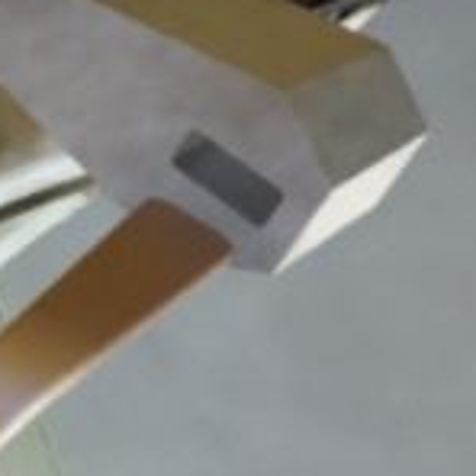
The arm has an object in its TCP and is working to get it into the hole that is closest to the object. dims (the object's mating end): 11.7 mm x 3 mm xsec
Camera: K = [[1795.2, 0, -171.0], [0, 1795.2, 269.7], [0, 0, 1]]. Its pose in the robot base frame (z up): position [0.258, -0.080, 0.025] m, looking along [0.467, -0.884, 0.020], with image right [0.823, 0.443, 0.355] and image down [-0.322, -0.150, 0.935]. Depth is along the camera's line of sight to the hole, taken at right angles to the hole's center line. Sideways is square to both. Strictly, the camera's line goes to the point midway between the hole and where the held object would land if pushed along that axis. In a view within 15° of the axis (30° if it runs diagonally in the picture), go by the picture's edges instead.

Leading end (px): [192, 227]
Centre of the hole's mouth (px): [226, 178]
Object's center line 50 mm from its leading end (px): [41, 353]
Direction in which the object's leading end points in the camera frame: [0.44, -0.25, 0.86]
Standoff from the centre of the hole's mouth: 18.4 mm
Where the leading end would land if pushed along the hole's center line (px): [245, 198]
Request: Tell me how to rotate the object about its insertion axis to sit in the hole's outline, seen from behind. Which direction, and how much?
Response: Clockwise, 4 degrees
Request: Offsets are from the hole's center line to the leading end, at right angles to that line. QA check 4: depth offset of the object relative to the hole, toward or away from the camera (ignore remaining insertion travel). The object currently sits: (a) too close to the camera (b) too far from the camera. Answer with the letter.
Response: a
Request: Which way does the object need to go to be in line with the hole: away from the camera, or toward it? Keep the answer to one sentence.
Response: It needs to go away from the camera.
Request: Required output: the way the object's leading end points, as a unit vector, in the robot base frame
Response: [0.85, -0.53, -0.06]
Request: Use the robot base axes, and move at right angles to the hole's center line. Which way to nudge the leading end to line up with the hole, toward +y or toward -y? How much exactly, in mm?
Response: -y, 1.2 mm
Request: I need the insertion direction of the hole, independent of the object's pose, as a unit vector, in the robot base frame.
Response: [0.88, -0.47, 0.00]
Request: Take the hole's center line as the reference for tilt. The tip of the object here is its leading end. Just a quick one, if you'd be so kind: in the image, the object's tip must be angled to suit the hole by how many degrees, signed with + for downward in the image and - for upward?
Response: +4°
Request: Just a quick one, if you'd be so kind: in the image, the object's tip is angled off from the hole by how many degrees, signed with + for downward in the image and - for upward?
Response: -4°
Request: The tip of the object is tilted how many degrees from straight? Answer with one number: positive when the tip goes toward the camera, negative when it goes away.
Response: -3°
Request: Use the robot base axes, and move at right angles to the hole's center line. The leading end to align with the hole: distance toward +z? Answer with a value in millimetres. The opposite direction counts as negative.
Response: -3.0
